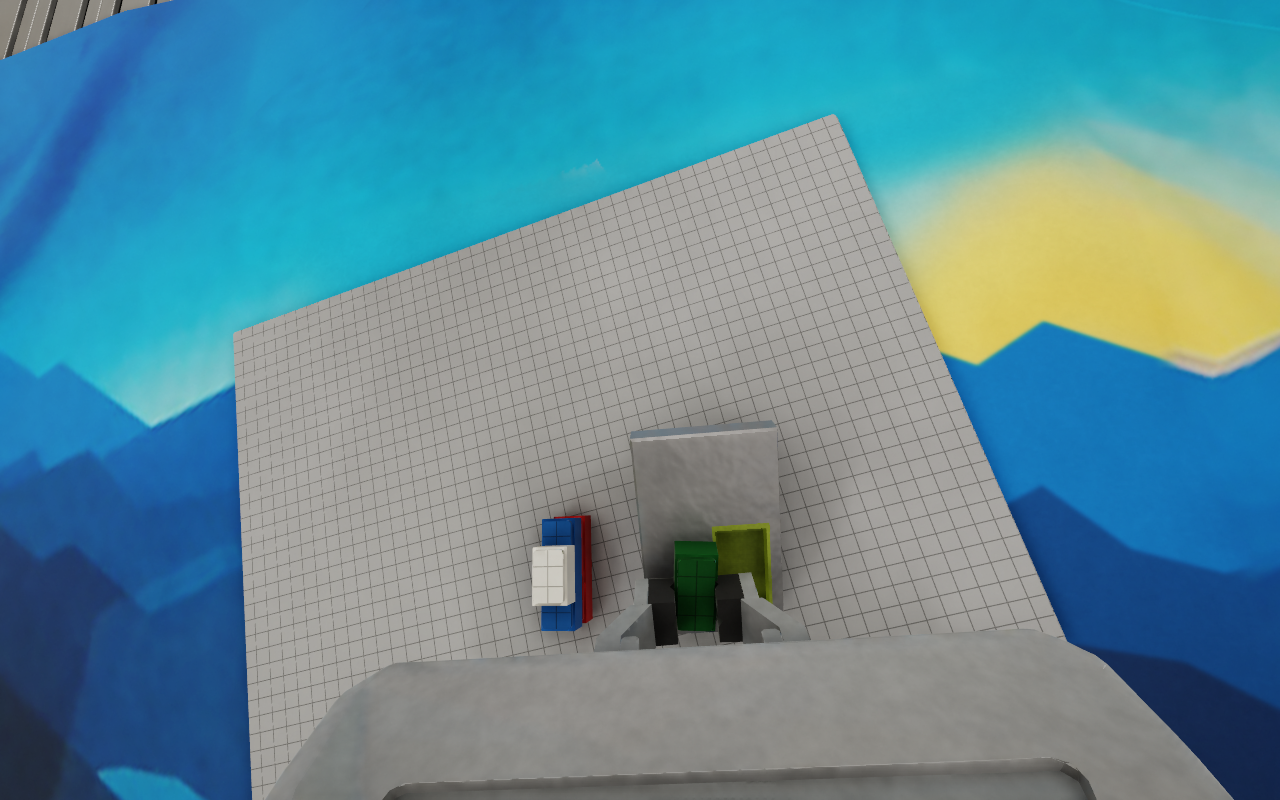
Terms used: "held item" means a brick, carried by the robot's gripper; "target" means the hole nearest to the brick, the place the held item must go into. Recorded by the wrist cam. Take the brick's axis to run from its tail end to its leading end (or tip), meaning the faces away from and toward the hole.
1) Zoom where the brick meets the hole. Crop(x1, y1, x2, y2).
crop(540, 440, 780, 680)
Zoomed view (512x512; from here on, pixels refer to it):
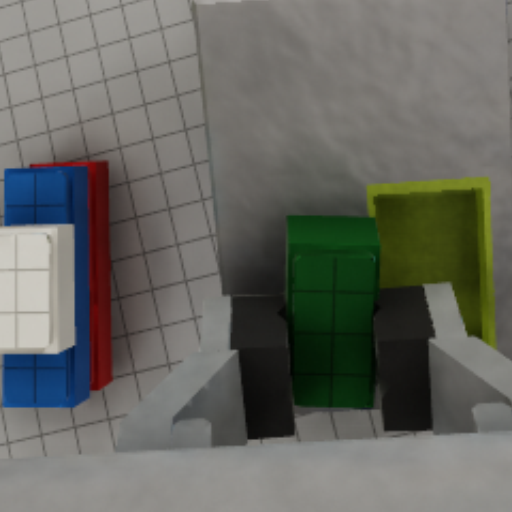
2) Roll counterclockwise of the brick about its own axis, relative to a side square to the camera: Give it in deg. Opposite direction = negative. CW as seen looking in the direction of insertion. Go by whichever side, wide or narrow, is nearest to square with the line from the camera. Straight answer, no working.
-7
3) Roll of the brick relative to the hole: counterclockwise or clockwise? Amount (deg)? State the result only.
clockwise, 6 degrees
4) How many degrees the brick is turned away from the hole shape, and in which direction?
6° clockwise
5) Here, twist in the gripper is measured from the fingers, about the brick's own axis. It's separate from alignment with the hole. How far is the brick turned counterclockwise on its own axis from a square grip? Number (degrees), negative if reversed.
-6
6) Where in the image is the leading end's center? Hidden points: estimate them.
(328, 295)
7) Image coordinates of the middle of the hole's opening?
(433, 280)
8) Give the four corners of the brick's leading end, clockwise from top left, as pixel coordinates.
(286, 214), (375, 216), (368, 373), (283, 371)
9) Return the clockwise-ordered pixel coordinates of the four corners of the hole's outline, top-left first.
(373, 195), (483, 188), (490, 362), (385, 368)
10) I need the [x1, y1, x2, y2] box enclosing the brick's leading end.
[283, 214, 375, 373]
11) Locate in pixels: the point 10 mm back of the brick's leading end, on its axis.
(332, 328)
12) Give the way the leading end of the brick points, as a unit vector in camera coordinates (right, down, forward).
[0.04, -0.22, 0.97]
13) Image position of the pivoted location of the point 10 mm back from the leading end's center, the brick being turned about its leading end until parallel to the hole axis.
(332, 328)
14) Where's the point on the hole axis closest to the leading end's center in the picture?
(434, 284)
